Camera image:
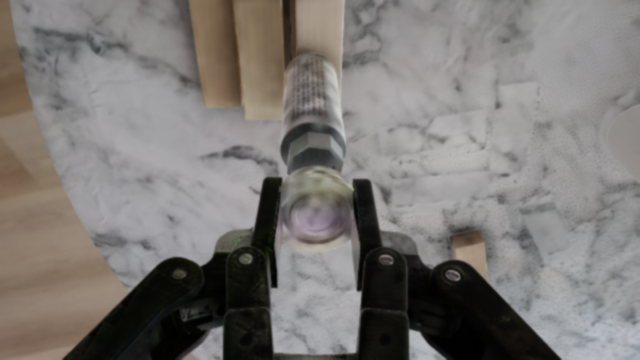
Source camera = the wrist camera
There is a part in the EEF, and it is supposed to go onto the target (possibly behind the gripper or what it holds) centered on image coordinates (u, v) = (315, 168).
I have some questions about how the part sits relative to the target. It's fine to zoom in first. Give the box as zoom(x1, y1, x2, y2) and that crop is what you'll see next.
zoom(260, 140, 380, 260)
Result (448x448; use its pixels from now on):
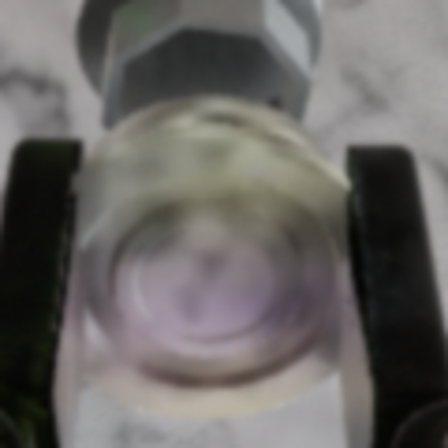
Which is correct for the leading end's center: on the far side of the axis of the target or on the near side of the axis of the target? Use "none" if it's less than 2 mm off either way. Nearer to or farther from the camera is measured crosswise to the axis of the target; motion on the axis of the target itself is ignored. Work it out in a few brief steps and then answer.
Leading end at [208, 209], target at [206, 104]
Gap along the axis ≈ 15.1 mm
Pushed straight on, it lands at [204, 123]
Its miss has a component of 18.8 px to the far side
Scale that way ≈ 7.29 px/mm
Offset = 18.8 / 7.29 = 2.6 mm
Final answer: far side
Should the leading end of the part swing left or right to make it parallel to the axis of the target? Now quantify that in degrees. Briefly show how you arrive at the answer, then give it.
Leading end at [208, 209]
10 mm back along its center line: [208, 268]
If it were straight, that would be at [210, 273]
The difference has a component of 2.3 px left
At about 10.04 px/mm, that's 2.3 / 10.04 = 0.2 mm
Its rear end leans asin(0.2 / 10) = 1° that way, so its leading end points right
Final answer: left, 1°
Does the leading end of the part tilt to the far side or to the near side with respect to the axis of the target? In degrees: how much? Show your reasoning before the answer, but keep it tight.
If it were straight, the part would be seen about 39° from end-on
It's seen about 36° from end-on
Its rear end leans 39 - 36 = 3° to the near side, so its leading end points to the far side
Final answer: far side, 3°
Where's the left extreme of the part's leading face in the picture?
[70, 213]
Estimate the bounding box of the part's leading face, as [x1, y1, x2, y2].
[71, 93, 344, 316]
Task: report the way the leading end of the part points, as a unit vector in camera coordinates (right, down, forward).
[-0.01, -0.56, 0.83]
